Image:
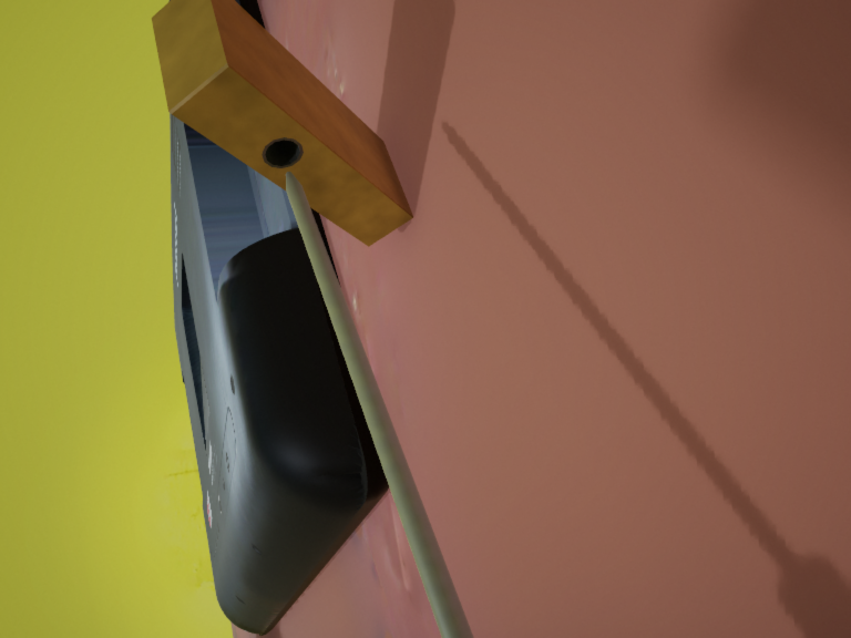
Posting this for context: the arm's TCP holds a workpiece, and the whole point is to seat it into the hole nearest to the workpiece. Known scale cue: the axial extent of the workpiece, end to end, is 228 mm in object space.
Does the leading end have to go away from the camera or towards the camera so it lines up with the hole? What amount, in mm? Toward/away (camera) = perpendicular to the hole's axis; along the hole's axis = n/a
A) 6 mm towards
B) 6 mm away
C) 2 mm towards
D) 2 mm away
D
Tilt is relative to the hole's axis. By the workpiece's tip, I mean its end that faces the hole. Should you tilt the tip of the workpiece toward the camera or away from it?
toward
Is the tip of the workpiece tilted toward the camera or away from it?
away
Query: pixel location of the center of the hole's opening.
(282, 153)
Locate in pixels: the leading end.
(288, 174)
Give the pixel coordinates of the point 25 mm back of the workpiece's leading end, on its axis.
(310, 233)
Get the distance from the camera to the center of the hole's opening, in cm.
18.0 cm
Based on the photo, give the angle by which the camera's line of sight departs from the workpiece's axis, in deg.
34
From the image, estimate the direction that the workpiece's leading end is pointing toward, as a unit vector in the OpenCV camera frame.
[-0.33, -0.69, 0.64]
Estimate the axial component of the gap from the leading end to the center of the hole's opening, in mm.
9
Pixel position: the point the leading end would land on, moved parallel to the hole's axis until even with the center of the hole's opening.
(281, 148)
